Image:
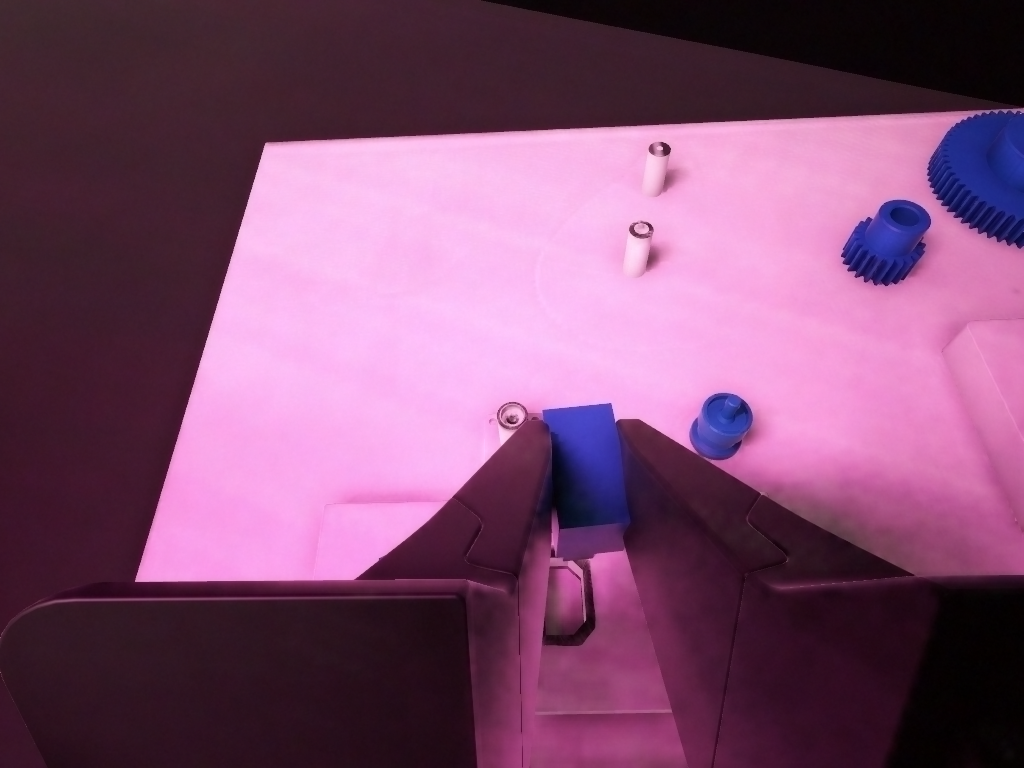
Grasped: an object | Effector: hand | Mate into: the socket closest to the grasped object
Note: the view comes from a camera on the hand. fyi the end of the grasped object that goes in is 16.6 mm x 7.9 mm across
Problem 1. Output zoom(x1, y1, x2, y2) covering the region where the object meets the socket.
zoom(440, 420, 720, 700)
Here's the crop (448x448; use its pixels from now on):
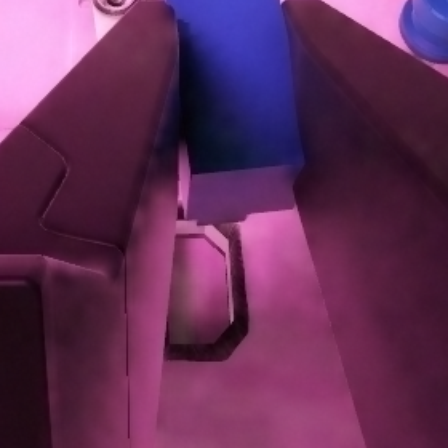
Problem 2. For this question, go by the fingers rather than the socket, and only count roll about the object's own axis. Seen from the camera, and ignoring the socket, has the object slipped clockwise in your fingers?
No
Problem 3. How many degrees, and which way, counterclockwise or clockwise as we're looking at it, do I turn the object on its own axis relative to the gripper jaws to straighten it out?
6 degrees clockwise
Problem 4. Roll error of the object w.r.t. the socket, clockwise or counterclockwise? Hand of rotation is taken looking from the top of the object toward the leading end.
counterclockwise
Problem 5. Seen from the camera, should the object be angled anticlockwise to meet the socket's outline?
No
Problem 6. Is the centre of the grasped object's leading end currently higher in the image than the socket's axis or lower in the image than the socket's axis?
higher
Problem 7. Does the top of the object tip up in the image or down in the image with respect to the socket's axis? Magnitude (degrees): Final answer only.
0 degrees
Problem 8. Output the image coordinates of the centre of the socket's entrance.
(199, 279)
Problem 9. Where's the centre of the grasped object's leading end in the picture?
(218, 156)
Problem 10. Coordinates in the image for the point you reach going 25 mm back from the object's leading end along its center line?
(233, 74)
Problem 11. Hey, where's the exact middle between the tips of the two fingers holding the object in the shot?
(217, 44)
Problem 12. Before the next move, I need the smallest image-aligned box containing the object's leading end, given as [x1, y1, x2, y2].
[178, 93, 258, 225]
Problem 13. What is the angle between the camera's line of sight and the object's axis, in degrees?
20 degrees
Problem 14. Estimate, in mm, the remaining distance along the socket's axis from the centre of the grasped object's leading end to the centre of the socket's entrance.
Can't tell exactly when looking along the axis: about 21 to 38 mm. A side view would settle it.
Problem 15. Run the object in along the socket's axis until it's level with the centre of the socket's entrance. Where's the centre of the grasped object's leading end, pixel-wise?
(208, 229)
